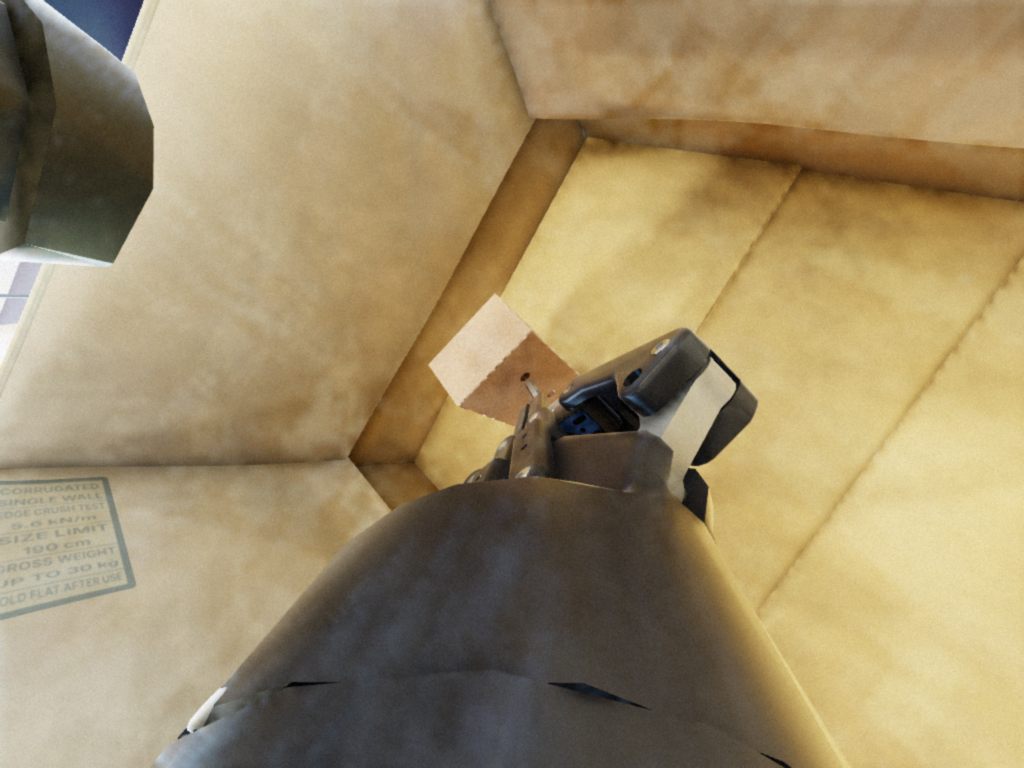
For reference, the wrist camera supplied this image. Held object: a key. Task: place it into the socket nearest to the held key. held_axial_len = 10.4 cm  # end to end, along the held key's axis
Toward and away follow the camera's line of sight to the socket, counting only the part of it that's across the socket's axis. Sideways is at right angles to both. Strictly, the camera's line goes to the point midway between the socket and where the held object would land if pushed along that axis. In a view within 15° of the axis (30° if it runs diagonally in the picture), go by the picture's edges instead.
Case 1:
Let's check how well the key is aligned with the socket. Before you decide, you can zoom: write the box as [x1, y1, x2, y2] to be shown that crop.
[480, 330, 580, 430]
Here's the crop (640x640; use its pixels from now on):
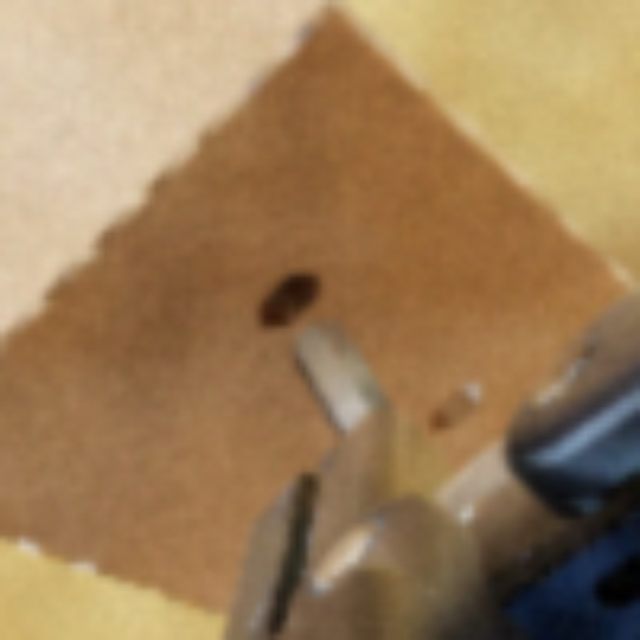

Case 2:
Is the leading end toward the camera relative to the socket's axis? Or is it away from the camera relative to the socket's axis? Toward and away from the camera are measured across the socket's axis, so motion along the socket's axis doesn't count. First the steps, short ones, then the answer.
Leading end at (315, 340), socket at (288, 301)
Gap along the axis ≈ 2.3 mm
Pushed straight in, it lands at (300, 323)
Its miss has a component of 24.2 px away from the camera
Scale that way ≈ 5.49 px/mm
Offset = 24.2 / 5.49 = 4.4 mm
So: Away

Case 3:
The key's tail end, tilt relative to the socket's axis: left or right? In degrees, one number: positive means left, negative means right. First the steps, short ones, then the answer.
Leading end at (315, 340)
10 mm back along its center line: (365, 422)
If it were straight, that would be at (384, 418)
The difference has a component of 16.8 px left
At about 11.77 px/mm, that's 16.8 / 11.77 = 1.4 mm
Its tail end leans asin(1.4 / 10) = 8° that way, so its leading end points right
So: 8

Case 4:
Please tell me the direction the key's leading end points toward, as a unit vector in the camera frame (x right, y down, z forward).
[-0.39, -0.70, 0.60]

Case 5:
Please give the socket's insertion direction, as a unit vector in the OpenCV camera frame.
[-0.56, -0.67, 0.49]
